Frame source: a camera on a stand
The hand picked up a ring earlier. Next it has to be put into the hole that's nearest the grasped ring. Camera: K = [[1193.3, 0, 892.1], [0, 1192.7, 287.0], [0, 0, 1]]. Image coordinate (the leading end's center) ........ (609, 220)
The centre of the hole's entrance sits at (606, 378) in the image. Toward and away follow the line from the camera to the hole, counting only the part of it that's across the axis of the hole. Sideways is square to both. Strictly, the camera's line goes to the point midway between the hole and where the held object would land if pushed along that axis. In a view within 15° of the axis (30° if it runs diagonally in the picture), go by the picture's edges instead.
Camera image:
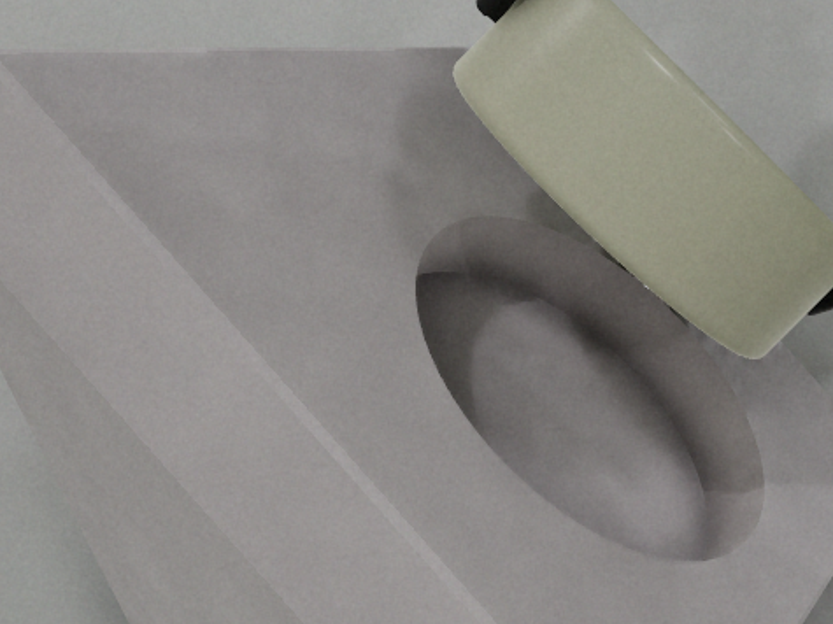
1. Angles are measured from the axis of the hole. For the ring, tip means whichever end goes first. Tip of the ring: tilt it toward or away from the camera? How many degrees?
Away, 18°
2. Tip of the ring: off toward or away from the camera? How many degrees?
Toward, 18°
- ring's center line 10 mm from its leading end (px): (671, 159)
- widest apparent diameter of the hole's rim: 436 px
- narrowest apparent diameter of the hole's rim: 224 px
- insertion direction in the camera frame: [-0.72, 0.63, 0.30]
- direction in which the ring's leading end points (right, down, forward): [-0.71, 0.71, -0.01]
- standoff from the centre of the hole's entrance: 14 mm
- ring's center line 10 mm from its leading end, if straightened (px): (666, 162)
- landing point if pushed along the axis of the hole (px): (534, 296)
